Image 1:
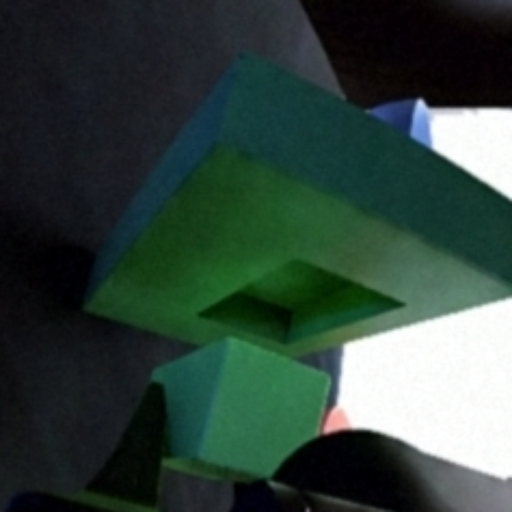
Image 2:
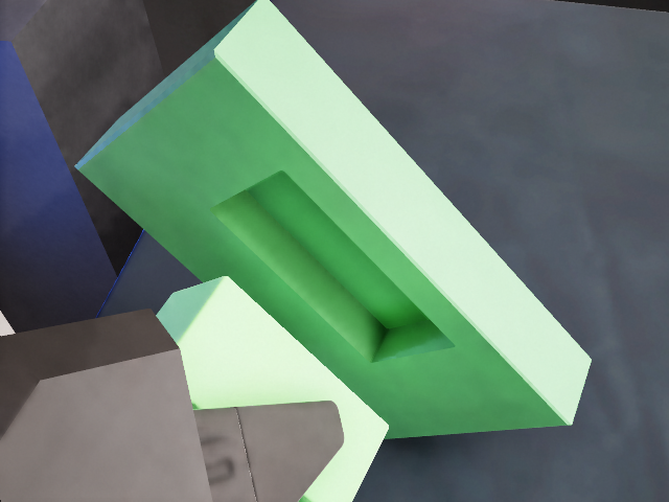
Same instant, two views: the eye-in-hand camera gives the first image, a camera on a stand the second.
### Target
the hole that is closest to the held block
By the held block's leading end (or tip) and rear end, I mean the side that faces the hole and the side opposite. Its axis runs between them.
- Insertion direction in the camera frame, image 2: [0.42, -0.71, 0.56]
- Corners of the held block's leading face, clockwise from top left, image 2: (172, 291), (226, 273), (390, 426), (325, 427)
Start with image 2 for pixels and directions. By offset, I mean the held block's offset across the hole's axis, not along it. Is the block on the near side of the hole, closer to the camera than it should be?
No
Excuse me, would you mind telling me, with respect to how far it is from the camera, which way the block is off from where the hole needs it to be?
Too far from the camera
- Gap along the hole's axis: 21 mm
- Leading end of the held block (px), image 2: (281, 358)
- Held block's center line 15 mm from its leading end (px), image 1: (217, 423)
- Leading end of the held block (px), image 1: (231, 371)
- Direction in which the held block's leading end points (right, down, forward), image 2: [0.45, -0.72, 0.52]
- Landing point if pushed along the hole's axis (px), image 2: (316, 297)
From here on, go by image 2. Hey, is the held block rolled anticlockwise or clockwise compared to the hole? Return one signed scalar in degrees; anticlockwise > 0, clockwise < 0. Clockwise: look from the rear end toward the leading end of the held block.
0
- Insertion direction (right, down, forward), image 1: [0.18, -0.96, 0.19]
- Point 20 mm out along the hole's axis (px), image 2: (297, 336)
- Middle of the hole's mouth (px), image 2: (331, 277)
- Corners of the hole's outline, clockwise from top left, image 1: (195, 315), (295, 257), (408, 305), (285, 345)
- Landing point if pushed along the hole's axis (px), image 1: (245, 300)
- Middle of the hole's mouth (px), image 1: (289, 309)
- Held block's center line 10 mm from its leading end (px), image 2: (262, 390)
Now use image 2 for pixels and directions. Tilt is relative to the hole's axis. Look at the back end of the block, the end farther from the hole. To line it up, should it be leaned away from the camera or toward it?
Toward it
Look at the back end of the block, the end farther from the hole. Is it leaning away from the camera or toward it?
Away
